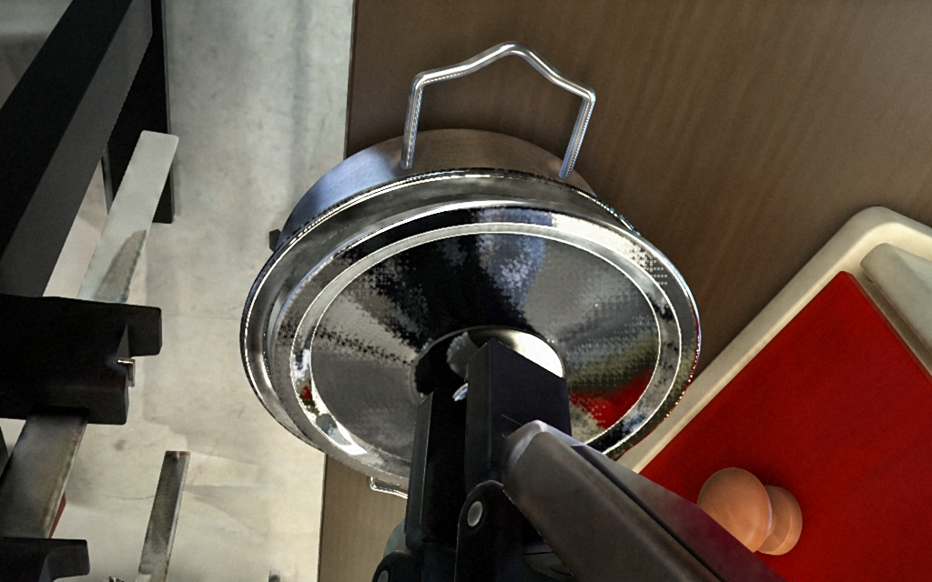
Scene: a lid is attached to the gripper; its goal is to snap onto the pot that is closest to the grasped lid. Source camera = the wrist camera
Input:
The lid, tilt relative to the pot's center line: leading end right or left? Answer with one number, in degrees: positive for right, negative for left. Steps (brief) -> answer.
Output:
Leading end at (485,368)
10 mm back along its center line: (488,401)
If it were straight, that would be at (492,401)
The difference has a component of 3.7 px left
At about 4.52 px/mm, that's 3.7 / 4.52 = 0.8 mm
Its tail end leans asin(0.8 / 10) = 5° that way, so its leading end points right
Answer: 5
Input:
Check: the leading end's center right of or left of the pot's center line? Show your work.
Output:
Leading end at (485,368), pot at (458,351)
Gap along the axis ≈ 6.5 mm
Pushed straight on, it lands at (481,347)
Its miss has a component of 23.7 px right
Scale that way ≈ 4.21 px/mm
Offset = 23.7 / 4.21 = 5.6 mm
Answer: Right
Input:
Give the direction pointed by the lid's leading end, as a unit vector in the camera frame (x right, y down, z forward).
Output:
[-0.05, -0.67, 0.74]
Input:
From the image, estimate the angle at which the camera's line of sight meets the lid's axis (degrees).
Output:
48
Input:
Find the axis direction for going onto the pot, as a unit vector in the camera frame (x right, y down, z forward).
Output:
[-0.13, -0.66, 0.74]
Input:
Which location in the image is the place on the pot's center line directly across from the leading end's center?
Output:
(461,371)
